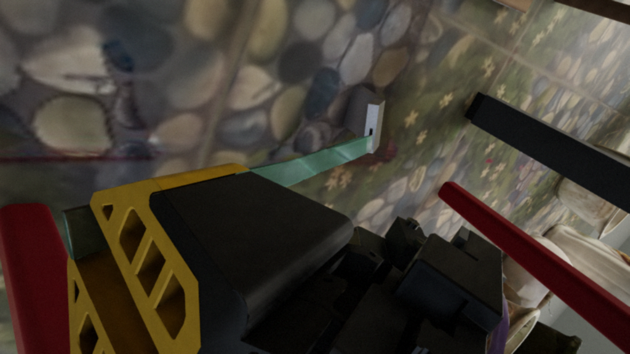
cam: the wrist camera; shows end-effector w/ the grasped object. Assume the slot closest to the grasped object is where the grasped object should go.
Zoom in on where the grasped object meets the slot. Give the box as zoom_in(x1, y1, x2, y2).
zoom_in(310, 120, 410, 220)
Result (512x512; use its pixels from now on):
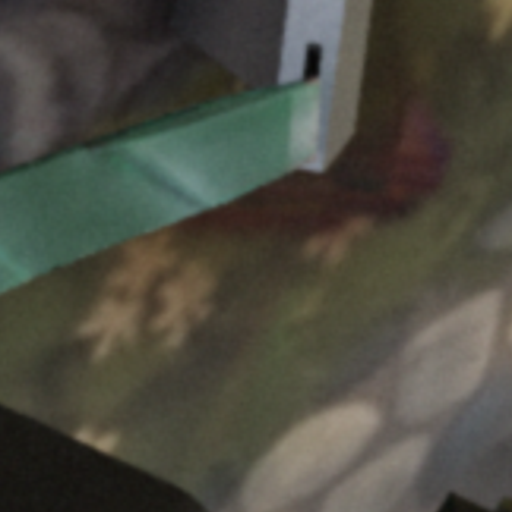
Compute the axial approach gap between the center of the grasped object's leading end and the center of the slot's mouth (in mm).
1.3 mm
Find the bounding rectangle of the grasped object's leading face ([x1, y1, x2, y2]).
[307, 76, 321, 161]
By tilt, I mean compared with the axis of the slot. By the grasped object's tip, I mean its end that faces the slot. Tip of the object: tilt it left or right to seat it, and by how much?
Left by 4.7°
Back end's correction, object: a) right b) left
a
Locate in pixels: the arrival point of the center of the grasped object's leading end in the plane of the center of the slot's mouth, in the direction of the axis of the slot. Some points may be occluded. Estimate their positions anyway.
(316, 117)
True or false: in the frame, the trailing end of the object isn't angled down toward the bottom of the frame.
True
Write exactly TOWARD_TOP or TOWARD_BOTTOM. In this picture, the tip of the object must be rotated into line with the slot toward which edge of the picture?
TOWARD_TOP
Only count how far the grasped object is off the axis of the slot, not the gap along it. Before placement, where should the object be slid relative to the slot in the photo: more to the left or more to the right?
It should be slid more to the left.
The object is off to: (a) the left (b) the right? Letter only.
b
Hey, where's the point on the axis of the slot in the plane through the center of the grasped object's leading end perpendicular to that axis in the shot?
(306, 96)
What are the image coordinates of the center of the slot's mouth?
(308, 94)
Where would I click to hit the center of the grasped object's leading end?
(314, 119)
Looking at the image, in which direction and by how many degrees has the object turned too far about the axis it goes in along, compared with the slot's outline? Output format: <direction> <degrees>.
counterclockwise 5.5
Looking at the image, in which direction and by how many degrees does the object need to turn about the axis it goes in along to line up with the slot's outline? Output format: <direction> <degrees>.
clockwise 5.5
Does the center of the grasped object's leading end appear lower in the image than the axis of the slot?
yes
